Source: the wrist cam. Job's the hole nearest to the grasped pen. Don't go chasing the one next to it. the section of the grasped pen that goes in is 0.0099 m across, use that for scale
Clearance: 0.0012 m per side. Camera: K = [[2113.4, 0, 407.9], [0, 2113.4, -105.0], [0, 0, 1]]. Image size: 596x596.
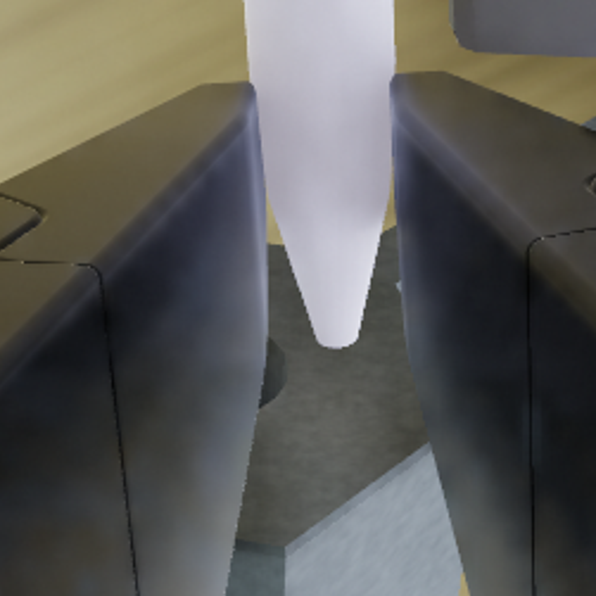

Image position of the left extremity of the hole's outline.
[126, 366]

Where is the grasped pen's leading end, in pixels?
[337, 335]

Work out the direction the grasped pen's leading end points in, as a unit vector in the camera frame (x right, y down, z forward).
[0.03, 0.92, 0.39]

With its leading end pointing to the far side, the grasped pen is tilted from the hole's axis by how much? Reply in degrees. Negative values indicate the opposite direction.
-2

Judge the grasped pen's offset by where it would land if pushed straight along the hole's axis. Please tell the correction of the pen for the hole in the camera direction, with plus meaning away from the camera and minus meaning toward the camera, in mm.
+6.8 mm

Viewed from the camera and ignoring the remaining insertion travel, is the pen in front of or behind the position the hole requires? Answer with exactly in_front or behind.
in_front

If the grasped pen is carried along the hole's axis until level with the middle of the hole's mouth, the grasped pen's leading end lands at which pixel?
[331, 429]

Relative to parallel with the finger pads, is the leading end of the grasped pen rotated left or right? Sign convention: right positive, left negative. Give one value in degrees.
-1

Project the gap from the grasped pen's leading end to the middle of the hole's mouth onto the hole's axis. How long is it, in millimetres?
8.4 mm

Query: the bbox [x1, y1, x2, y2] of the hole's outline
[127, 320, 287, 419]

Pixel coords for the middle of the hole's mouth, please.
[207, 368]

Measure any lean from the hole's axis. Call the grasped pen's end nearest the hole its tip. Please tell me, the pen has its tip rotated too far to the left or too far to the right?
Too far to the right.

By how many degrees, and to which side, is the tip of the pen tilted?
5° to the right
